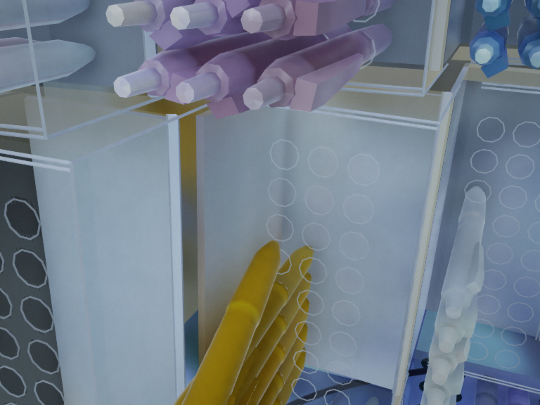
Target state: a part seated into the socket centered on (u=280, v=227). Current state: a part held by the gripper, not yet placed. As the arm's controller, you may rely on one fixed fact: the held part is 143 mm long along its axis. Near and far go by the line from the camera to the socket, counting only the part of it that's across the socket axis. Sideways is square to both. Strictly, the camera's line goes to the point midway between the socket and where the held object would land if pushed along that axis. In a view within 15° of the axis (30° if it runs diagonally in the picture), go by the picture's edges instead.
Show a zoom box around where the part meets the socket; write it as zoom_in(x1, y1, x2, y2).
zoom_in(210, 180, 310, 280)
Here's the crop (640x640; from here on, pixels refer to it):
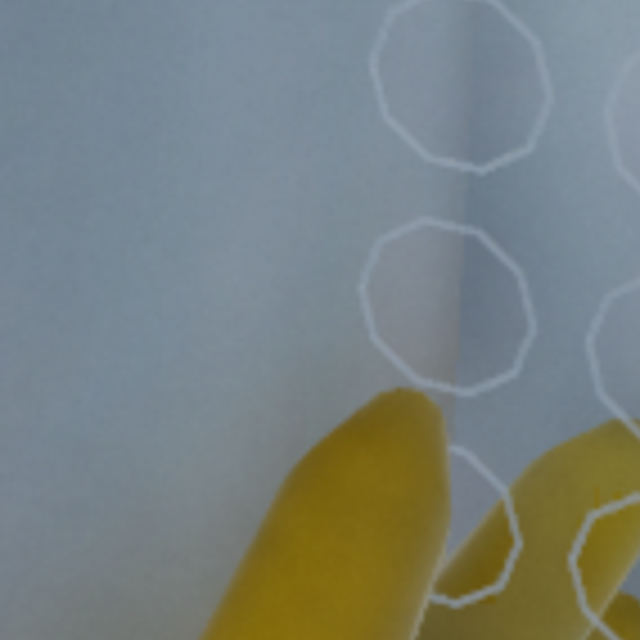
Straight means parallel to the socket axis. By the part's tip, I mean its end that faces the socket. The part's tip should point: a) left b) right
b
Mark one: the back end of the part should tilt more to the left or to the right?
left
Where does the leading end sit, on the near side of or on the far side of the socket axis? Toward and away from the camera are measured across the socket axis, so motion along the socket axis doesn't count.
far side
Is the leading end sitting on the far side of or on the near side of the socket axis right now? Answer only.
far side
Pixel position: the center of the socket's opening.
[447, 305]
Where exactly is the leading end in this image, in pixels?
[414, 403]
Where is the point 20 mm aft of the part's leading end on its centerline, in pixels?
[345, 567]
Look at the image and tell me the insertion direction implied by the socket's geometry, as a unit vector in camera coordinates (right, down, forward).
[0.38, -0.35, 0.86]
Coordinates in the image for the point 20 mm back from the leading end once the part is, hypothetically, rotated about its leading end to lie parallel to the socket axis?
[295, 536]
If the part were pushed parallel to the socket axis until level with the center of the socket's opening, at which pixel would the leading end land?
[429, 386]
